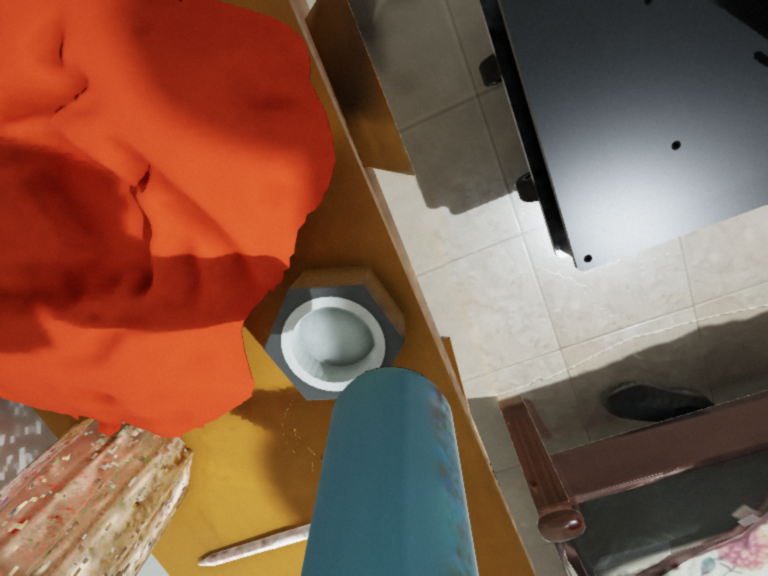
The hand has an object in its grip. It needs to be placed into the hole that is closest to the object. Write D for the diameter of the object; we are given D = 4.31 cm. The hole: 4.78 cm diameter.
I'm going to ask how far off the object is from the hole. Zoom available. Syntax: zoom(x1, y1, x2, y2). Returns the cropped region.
zoom(220, 146, 650, 576)
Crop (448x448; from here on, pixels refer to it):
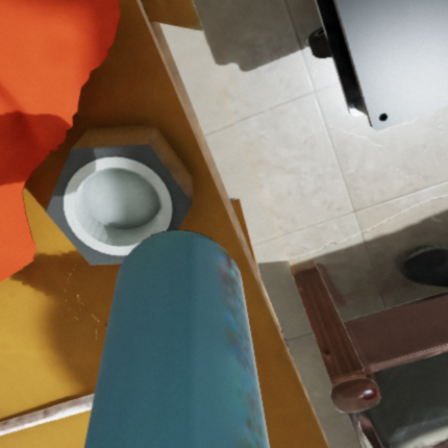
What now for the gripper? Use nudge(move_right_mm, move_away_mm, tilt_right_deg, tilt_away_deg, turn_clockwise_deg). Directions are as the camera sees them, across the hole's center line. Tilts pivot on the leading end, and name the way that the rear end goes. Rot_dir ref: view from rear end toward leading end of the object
nudge(-32.0, 20.0, -2, -6, 0)
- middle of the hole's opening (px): (117, 208)
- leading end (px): (179, 272)
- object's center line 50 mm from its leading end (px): (176, 413)
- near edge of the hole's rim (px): (125, 168)
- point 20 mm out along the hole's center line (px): (110, 226)
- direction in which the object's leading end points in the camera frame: [0.03, -0.42, 0.91]
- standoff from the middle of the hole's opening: 74.5 mm
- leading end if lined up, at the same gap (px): (84, 299)
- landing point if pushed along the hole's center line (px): (182, 188)
